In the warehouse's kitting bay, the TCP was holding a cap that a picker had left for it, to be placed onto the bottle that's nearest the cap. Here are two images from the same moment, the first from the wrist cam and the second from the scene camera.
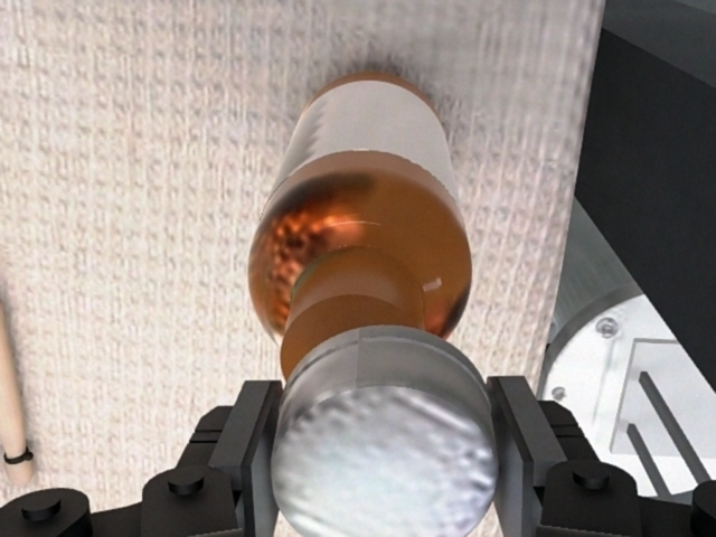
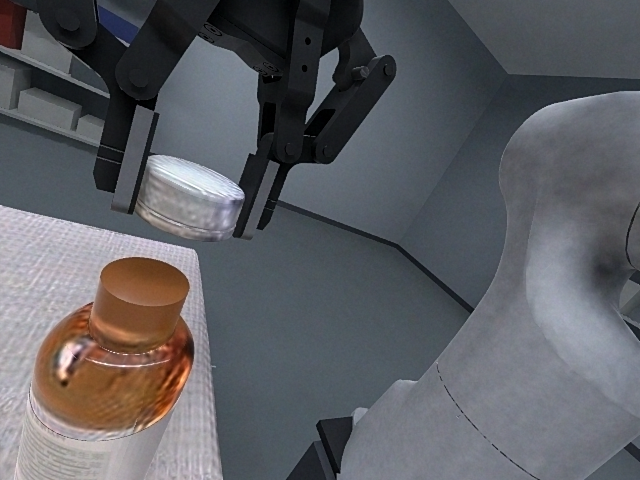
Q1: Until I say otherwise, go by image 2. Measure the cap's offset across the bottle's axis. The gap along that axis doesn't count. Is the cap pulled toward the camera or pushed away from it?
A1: pushed
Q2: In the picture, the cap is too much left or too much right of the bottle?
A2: Too much right
